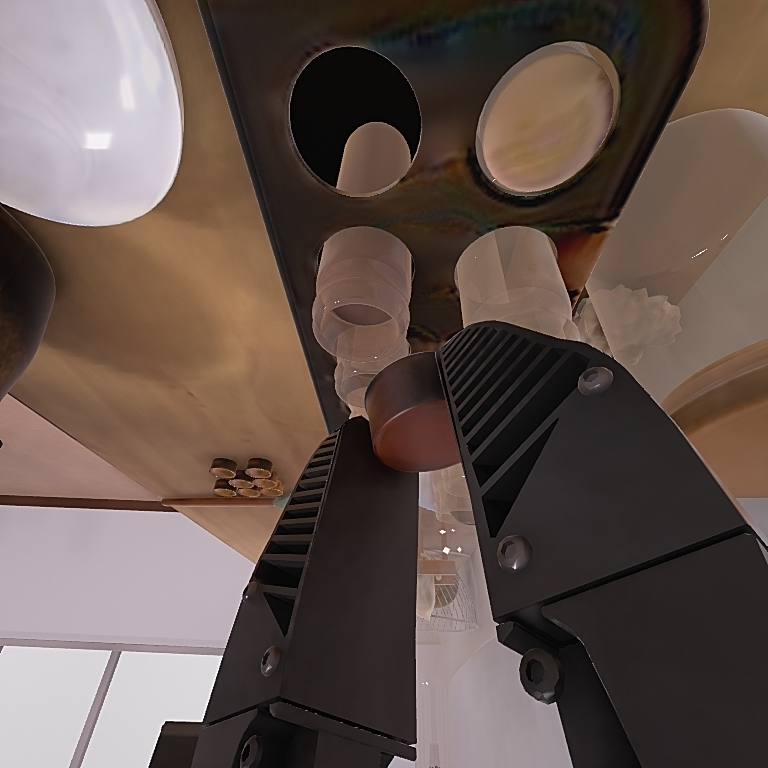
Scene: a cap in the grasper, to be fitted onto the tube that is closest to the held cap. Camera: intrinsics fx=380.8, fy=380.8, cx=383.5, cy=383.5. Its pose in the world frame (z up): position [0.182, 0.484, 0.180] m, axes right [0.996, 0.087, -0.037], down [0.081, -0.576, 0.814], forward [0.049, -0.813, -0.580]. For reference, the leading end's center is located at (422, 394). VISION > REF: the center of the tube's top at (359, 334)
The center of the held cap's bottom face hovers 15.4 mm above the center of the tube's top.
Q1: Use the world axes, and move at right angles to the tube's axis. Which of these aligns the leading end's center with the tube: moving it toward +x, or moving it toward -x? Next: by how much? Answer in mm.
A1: -x, 17.8 mm
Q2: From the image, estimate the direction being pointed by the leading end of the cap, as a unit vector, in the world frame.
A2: [-0.17, -0.15, -0.97]
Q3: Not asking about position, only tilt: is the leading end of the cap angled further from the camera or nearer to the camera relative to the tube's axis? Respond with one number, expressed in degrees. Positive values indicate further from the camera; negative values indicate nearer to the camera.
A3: 8
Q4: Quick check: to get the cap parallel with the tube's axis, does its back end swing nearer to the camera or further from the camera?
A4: Further
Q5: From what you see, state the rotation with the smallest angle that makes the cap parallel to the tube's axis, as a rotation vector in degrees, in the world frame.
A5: [8, -10, 0]
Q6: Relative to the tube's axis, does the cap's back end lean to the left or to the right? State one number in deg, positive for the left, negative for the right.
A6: -10
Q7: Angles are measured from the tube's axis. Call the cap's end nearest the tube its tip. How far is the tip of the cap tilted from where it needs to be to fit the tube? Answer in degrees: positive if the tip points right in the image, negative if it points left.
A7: -10°
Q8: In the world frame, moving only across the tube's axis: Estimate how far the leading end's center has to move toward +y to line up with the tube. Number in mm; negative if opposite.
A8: 4.1
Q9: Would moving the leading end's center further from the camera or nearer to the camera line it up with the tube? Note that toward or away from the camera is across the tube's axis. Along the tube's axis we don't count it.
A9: Nearer
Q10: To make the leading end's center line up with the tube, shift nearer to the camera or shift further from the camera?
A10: Nearer
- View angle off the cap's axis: 50°
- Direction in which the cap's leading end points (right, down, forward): [-0.15, -0.72, 0.68]
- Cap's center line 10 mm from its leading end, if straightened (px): (423, 427)
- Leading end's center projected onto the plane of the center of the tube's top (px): (421, 349)
